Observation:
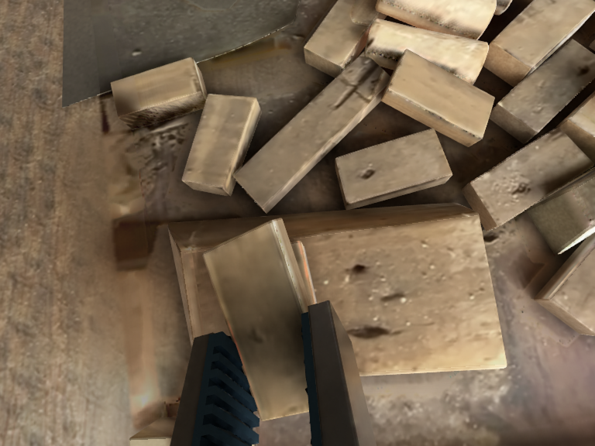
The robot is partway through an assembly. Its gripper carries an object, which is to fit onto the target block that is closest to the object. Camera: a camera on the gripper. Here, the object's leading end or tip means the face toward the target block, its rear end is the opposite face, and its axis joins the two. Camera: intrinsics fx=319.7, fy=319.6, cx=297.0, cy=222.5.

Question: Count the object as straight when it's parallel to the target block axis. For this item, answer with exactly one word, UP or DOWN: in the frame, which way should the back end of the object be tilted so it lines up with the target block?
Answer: UP
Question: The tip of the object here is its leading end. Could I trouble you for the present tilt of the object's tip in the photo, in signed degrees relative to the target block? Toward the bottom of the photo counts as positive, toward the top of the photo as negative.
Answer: -18°
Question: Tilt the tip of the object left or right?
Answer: Left
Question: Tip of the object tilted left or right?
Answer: Right
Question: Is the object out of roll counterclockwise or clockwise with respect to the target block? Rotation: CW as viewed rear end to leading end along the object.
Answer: counterclockwise
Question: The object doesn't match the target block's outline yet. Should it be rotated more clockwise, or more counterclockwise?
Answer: It should be rotated more clockwise.
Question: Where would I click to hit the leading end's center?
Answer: (276, 309)
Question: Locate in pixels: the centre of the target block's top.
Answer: (280, 307)
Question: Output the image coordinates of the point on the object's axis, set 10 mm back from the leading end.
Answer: (267, 321)
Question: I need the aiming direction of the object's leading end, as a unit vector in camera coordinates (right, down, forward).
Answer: [0.17, -0.07, 0.98]
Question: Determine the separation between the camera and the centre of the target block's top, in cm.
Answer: 11.5 cm
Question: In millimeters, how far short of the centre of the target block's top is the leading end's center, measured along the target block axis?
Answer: Can't tell exactly from nearly end-on: roughly 8 to 20 mm. A side view would help.
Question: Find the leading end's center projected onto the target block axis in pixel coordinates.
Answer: (274, 308)
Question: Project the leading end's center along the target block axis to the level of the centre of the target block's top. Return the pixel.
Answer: (281, 308)
